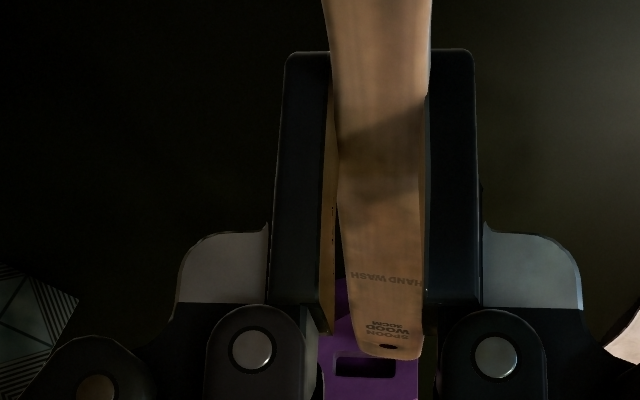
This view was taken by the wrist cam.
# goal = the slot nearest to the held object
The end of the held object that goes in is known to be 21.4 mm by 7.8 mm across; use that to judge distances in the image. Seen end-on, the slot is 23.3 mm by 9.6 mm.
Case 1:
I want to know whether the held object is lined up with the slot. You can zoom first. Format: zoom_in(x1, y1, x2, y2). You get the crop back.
zoom_in(270, 200, 470, 400)
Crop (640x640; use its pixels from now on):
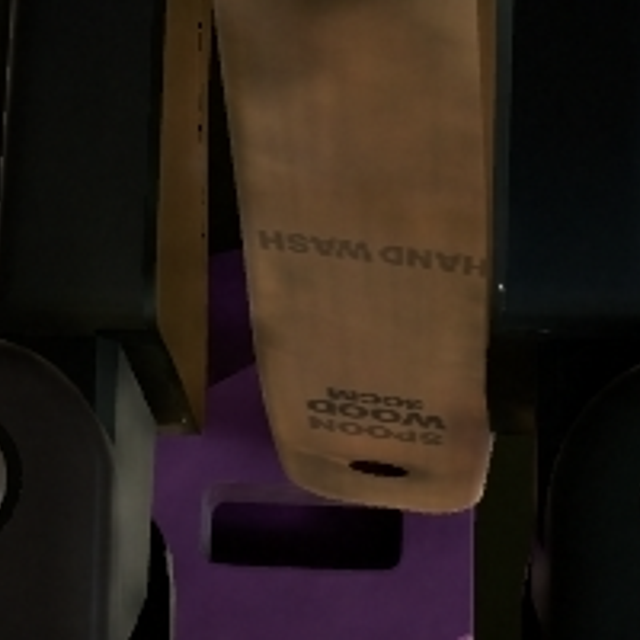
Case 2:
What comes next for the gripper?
Roll the held object 6.0 deg anticlockwise, as seen from its rear end. Move the held object 10.2 mm to the left and 2.6 mm toward the bottom of the picture. Then guide it straight in.
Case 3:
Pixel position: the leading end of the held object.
[385, 475]
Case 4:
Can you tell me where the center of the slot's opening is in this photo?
[300, 525]
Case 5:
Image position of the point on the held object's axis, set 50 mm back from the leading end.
[380, 360]
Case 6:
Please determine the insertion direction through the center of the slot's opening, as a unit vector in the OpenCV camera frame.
[0.11, 0.39, 0.92]
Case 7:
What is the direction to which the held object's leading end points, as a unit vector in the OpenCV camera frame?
[0.10, 0.39, 0.91]
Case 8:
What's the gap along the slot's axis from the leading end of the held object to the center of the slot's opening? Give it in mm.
Unclear from nearly end-on: probably 11 to 40 mm. A look from the side would settle it.
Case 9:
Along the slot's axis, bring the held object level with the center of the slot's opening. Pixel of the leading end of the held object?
[388, 501]
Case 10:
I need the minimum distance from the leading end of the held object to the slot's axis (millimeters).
10.5 mm
